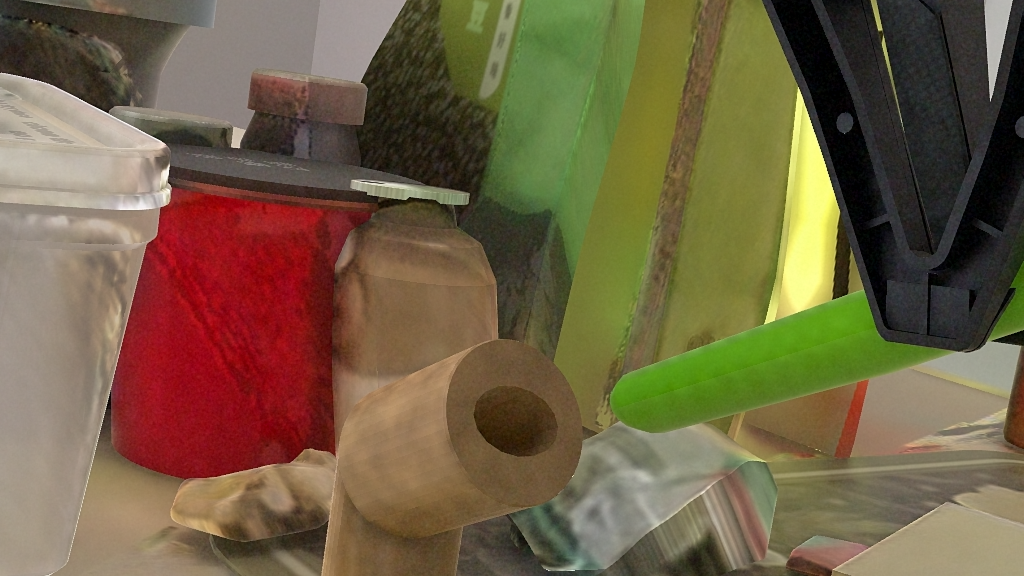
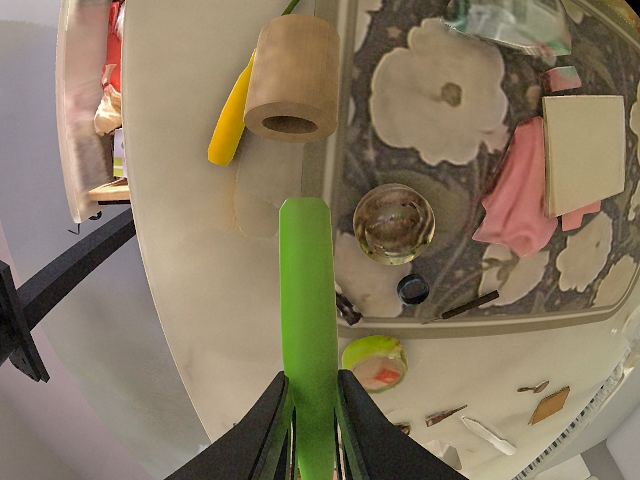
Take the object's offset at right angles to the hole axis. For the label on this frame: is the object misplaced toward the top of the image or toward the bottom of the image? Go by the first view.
Bottom
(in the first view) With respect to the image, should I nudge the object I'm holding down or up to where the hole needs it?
up
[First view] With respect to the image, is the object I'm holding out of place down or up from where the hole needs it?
down
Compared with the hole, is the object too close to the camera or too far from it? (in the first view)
Too far
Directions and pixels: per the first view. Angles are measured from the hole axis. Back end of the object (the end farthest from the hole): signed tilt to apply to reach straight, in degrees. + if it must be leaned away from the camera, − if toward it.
-5°
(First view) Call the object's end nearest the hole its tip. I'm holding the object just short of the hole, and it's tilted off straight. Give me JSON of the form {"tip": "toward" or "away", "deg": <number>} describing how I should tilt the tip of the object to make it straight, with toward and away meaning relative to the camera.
{"tip": "away", "deg": 5}
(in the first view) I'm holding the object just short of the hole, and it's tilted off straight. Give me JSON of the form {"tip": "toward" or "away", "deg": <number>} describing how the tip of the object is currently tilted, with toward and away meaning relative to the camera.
{"tip": "toward", "deg": 5}
